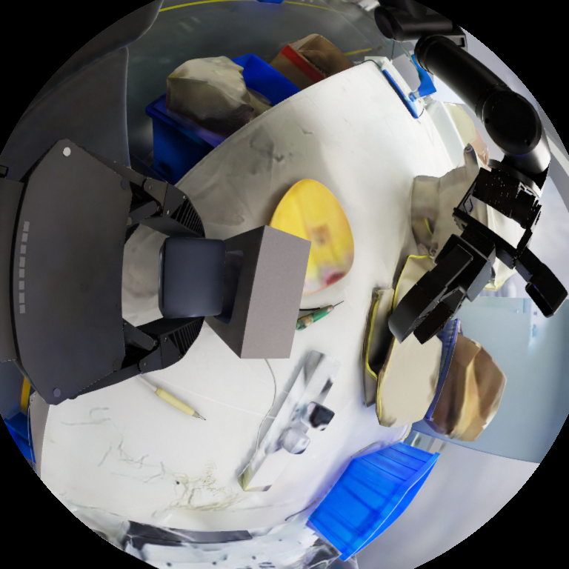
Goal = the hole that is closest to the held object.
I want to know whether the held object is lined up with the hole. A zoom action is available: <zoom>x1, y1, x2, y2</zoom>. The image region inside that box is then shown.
<zoom>120, 160, 310, 350</zoom>
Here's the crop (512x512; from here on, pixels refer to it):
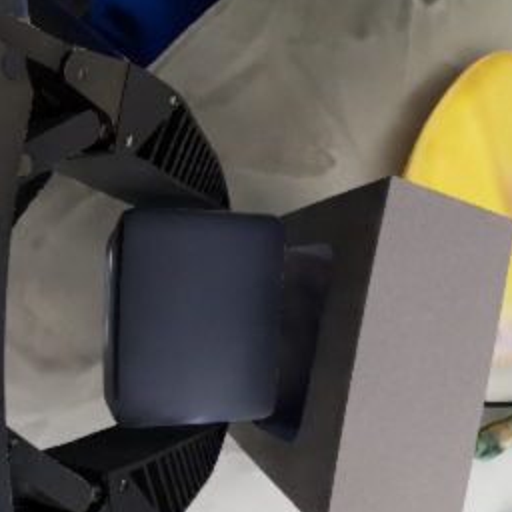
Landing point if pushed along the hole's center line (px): (288, 323)

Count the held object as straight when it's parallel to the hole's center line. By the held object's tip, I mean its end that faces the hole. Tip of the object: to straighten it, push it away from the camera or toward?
Toward

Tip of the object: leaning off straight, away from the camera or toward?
Away

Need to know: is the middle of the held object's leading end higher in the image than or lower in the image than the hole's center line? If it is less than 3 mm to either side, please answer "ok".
Higher
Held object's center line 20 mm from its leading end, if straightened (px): (195, 305)
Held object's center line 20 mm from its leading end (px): (195, 315)
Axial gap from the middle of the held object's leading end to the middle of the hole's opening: 11.8 mm
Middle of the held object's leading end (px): (255, 317)

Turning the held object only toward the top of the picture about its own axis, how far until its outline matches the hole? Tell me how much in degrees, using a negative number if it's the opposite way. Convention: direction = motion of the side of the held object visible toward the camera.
1

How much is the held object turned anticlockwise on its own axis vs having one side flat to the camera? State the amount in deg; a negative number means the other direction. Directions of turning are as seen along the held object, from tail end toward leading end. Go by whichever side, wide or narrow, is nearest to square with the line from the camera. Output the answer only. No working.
-4
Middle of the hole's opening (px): (285, 340)
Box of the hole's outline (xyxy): [251, 244, 332, 441]

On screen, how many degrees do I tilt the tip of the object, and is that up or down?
9°, down

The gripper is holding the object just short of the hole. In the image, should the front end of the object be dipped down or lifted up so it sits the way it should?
down
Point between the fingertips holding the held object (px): (203, 315)
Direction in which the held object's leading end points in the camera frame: [0.80, 0.01, 0.60]

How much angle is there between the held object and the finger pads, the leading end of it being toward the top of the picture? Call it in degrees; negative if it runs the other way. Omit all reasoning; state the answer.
0
